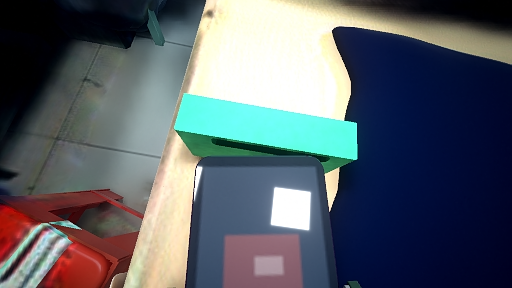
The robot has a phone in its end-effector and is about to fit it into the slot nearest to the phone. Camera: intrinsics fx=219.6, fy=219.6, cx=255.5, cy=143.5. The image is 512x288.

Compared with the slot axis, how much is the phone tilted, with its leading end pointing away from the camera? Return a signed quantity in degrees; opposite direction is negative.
2
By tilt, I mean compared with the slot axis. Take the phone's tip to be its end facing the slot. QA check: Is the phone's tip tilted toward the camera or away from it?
The tip is tilted 2° away from the camera.
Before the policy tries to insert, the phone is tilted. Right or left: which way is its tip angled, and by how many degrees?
Left, 9 degrees
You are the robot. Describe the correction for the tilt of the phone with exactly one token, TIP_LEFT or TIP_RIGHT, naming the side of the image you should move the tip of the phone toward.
TIP_RIGHT
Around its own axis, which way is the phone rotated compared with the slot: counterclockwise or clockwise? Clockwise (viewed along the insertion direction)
counterclockwise
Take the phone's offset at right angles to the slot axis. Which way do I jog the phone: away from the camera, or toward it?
away
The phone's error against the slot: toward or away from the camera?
Toward
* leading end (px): (259, 156)
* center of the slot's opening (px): (270, 151)
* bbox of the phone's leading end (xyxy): [202, 154, 316, 158]
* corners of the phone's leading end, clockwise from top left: (202, 154), (316, 154), (312, 158), (205, 158)
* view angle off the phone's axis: 72°
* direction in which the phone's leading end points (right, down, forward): [-0.01, -0.93, 0.36]
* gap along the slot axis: 9.1 mm
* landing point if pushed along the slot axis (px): (261, 142)
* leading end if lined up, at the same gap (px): (268, 163)
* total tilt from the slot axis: 9°
